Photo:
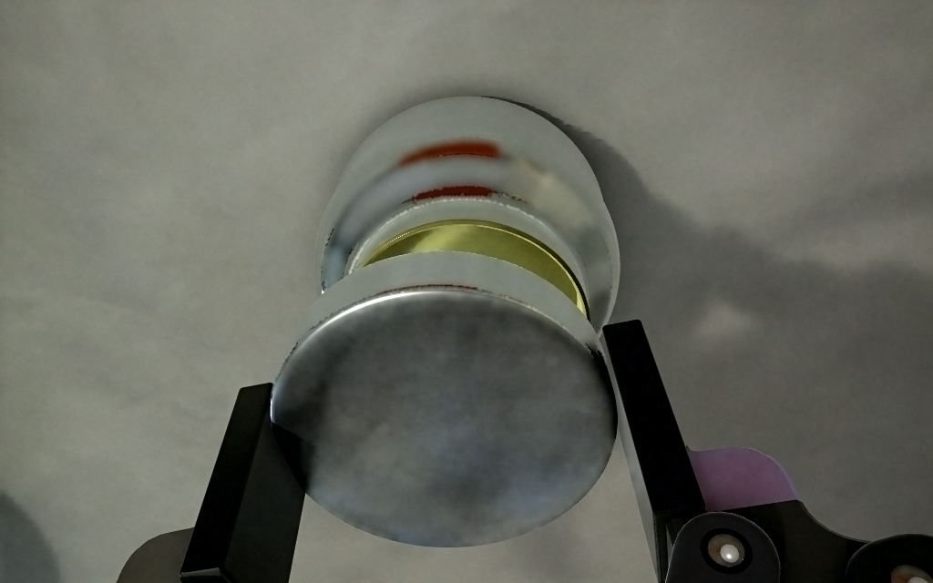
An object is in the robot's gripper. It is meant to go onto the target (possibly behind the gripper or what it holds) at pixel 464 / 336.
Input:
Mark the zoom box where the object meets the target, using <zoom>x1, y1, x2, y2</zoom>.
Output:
<zoom>120, 13, 690, 583</zoom>
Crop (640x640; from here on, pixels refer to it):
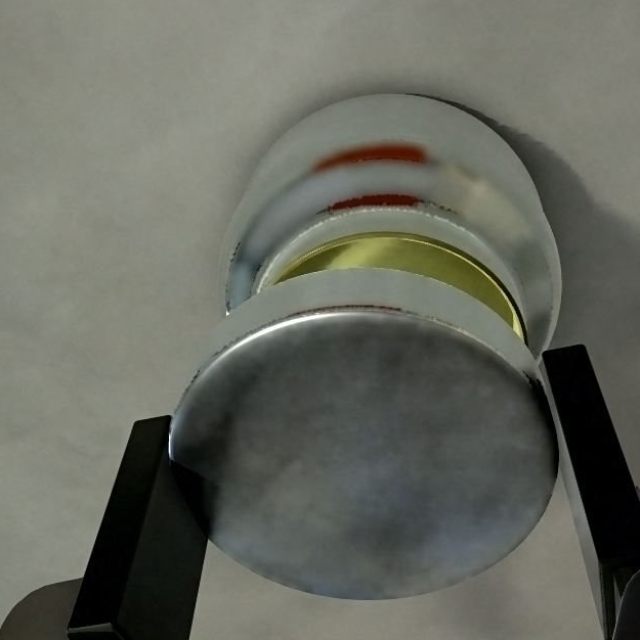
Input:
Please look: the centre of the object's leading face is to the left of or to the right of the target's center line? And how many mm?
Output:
left, 3.2 mm
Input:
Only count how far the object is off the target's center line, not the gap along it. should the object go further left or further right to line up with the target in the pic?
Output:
further right
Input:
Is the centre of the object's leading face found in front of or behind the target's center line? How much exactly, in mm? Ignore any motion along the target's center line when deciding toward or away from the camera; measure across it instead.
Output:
in front, 0.5 mm
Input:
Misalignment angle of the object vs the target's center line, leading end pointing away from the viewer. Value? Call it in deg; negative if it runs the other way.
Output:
-1
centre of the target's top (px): (386, 363)
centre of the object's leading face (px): (366, 425)
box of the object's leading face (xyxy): [185, 265, 546, 549]
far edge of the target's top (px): (379, 471)
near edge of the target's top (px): (394, 232)
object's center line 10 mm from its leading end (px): (363, 464)
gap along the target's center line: 20.9 mm
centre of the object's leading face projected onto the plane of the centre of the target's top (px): (370, 360)
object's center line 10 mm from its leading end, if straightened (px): (363, 463)
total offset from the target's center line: 3.2 mm
